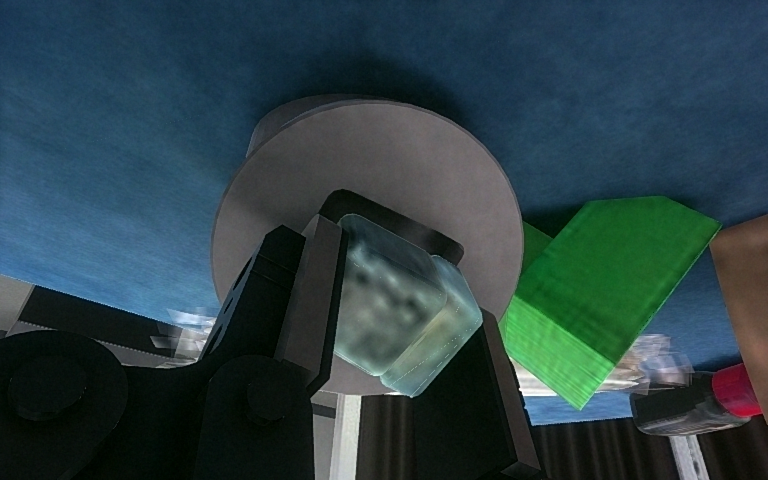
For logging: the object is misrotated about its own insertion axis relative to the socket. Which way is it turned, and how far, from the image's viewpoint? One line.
clockwise 3.9 degrees

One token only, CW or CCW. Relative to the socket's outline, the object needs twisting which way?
CCW

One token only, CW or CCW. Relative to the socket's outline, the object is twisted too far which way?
CW

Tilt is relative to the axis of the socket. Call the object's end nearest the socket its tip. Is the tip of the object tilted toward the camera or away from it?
toward

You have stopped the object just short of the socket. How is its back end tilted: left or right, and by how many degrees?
Left, 1.6°

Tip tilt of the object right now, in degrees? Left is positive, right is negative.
-1.6°
